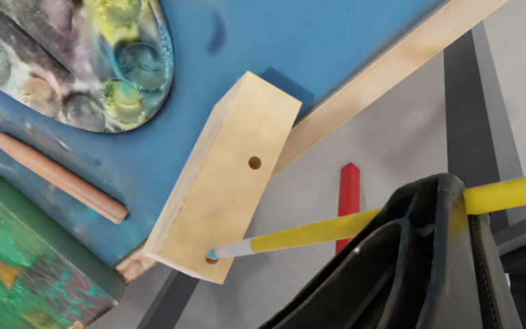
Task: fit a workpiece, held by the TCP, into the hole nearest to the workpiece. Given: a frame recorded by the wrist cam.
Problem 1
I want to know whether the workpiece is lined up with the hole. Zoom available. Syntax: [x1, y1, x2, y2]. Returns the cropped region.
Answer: [170, 200, 270, 300]
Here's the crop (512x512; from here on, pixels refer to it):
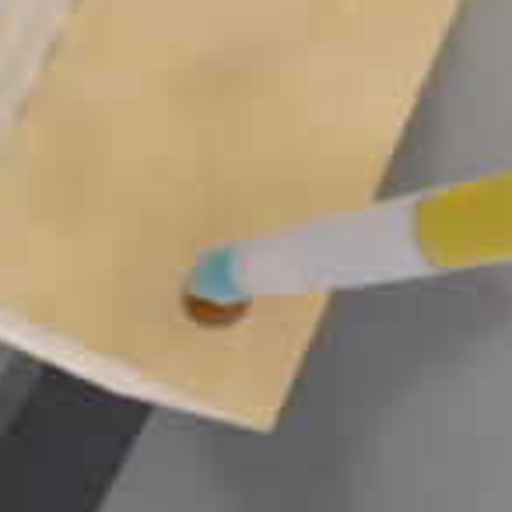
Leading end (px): (195, 279)
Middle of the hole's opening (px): (217, 291)
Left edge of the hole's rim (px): (180, 291)
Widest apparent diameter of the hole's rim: 76 px
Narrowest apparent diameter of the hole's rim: 71 px
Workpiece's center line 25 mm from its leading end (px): (326, 252)
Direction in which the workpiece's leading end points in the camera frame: [-0.46, 0.23, 0.86]
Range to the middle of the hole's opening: 21.5 cm
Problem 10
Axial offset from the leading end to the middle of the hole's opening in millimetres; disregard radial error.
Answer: Hard to tell when looking along the axis: about 0 to 19 mm. A look from the side would help.
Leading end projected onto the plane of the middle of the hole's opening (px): (163, 277)
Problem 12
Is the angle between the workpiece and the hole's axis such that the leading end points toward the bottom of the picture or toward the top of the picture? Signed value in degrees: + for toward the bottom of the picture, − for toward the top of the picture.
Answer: 5
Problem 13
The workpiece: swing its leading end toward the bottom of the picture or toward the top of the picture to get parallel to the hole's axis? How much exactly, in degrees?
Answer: 5 deg up
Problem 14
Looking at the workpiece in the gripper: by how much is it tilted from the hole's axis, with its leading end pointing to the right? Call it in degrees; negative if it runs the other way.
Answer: -8
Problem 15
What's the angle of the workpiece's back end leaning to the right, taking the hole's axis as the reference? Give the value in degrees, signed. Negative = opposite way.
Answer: 8
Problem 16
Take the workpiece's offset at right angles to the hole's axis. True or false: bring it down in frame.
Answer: True
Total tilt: 9 deg
